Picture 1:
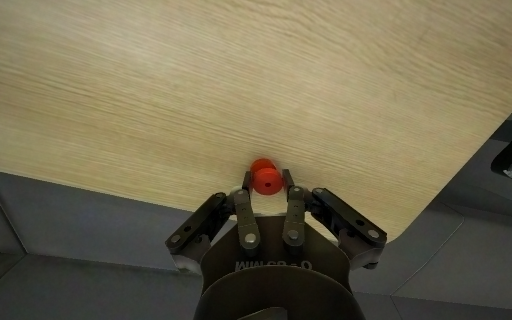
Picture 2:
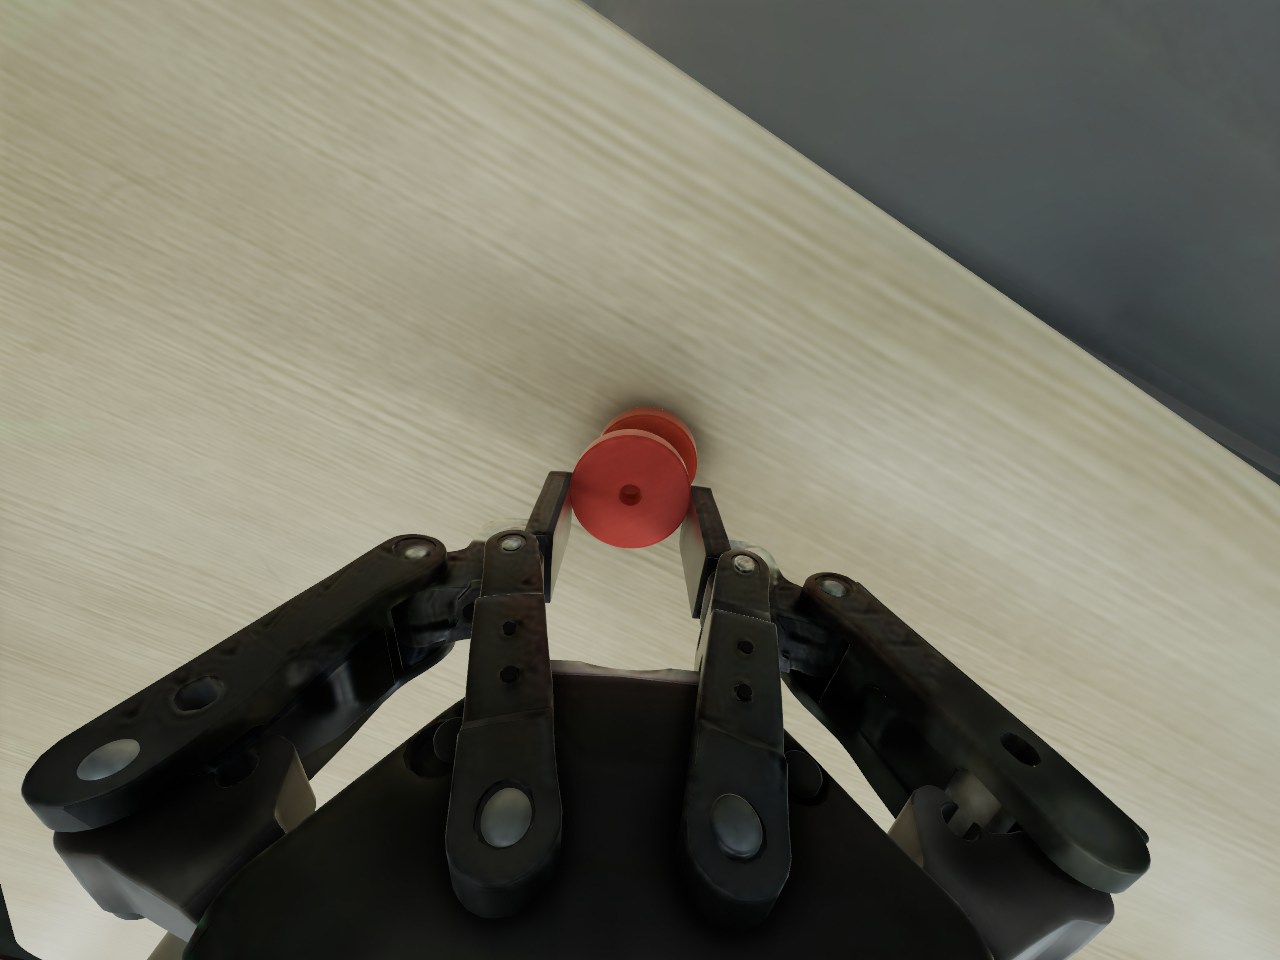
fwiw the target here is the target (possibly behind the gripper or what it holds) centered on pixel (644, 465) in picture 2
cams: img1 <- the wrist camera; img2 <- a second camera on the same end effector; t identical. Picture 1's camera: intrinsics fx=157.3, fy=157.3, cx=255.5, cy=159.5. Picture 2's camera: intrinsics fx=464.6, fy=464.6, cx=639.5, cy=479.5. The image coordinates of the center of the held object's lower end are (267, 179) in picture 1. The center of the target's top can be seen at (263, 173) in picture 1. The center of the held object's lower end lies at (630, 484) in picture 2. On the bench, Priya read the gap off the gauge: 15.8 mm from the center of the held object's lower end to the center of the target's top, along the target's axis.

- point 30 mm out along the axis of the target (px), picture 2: (638, 508)
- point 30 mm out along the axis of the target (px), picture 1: (265, 186)
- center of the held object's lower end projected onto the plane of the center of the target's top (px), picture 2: (634, 463)
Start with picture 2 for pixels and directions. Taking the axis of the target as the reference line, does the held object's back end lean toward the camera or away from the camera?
toward
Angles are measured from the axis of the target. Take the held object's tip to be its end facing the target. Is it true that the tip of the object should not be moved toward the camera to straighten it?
No
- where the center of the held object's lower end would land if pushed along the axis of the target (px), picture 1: (266, 173)
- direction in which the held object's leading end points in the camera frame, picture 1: [0.00, -0.54, 0.84]
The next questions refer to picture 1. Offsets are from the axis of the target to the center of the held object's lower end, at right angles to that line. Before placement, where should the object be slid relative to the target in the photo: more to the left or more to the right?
It should be slid more to the left.
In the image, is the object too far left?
No
